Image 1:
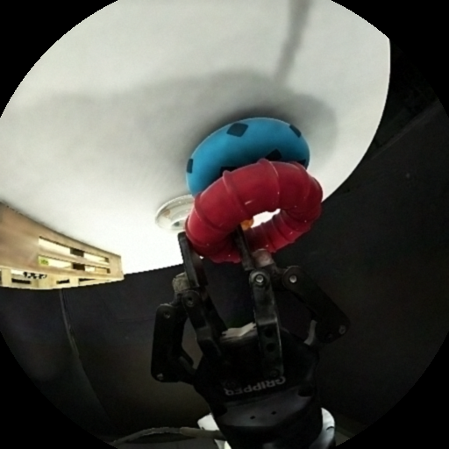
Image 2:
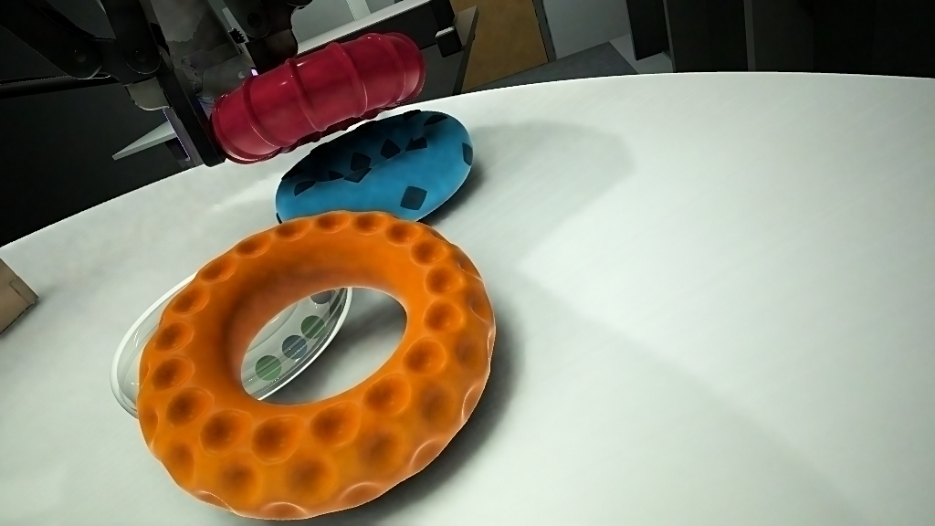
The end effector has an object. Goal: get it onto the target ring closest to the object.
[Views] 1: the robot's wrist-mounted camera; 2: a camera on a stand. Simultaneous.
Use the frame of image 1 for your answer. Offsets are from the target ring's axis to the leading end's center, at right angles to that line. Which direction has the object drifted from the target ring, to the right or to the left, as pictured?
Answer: It has drifted to the left.
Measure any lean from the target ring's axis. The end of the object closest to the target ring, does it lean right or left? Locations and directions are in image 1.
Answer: It leans left.
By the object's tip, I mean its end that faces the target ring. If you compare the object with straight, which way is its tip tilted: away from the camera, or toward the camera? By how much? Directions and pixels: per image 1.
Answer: Away from the camera, 14.9 degrees
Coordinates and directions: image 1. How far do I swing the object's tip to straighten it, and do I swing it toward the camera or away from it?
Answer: 14.9°, toward the camera
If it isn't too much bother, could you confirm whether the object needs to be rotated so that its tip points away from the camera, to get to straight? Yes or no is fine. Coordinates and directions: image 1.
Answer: No
